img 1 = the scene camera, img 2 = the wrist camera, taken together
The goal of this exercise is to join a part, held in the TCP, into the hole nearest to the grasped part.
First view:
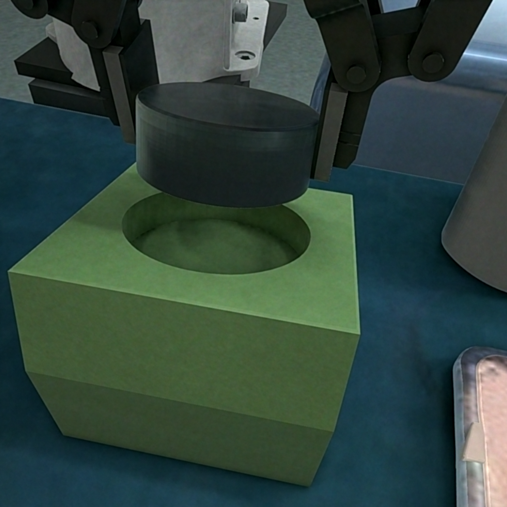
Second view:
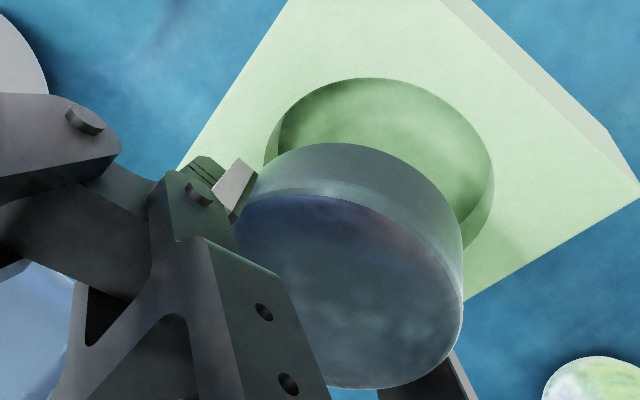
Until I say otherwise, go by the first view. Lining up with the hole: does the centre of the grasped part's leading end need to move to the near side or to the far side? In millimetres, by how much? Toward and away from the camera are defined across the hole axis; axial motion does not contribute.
8 mm to the near side
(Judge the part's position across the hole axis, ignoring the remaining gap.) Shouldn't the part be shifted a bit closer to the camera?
Yes
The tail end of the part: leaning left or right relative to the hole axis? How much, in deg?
1 deg right
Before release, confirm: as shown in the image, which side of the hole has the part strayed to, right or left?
Right
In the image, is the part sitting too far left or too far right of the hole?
Right
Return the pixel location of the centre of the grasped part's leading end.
(223, 171)
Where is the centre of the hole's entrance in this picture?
(217, 223)
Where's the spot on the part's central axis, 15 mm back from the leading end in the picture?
(228, 130)
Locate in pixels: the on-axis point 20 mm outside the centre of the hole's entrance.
(221, 170)
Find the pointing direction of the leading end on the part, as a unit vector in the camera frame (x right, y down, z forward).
[-0.13, 0.86, 0.49]
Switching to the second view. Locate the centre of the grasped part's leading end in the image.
(345, 243)
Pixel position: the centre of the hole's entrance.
(372, 190)
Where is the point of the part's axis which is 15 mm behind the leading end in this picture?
(333, 280)
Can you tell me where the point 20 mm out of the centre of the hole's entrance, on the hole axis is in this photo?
(361, 232)
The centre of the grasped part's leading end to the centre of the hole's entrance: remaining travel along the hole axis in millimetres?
17 mm
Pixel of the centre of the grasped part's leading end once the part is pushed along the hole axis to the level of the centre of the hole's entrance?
(356, 208)
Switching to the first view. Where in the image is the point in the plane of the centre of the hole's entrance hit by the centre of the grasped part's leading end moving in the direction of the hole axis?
(220, 213)
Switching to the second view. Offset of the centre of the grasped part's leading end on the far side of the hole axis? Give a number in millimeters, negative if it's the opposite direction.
8
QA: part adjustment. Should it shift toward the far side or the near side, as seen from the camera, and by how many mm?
Near side, 8 mm
